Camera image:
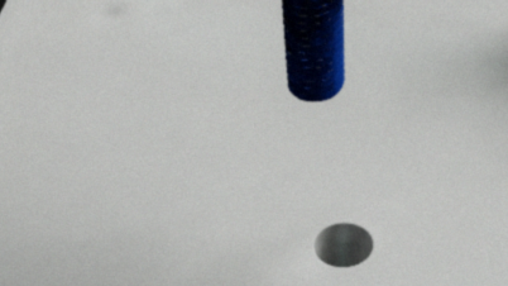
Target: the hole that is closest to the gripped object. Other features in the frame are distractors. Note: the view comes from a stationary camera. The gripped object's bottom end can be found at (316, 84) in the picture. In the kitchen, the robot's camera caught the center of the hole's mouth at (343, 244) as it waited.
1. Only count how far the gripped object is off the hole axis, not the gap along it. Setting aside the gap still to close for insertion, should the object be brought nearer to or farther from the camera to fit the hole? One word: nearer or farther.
nearer

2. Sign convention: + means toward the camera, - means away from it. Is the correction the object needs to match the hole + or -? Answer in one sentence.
The correction is +.

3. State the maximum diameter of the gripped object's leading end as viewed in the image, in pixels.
57

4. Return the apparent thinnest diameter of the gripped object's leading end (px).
40

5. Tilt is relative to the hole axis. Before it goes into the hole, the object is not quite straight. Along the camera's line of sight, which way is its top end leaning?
Toward the camera

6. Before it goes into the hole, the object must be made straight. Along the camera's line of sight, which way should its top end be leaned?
Away from the camera

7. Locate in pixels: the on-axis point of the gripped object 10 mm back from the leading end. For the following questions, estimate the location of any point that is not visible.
(313, 29)

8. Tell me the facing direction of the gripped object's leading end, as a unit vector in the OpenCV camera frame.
[0.08, 0.58, 0.81]

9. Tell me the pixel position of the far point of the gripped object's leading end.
(315, 64)

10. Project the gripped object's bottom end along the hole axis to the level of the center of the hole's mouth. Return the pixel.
(323, 217)
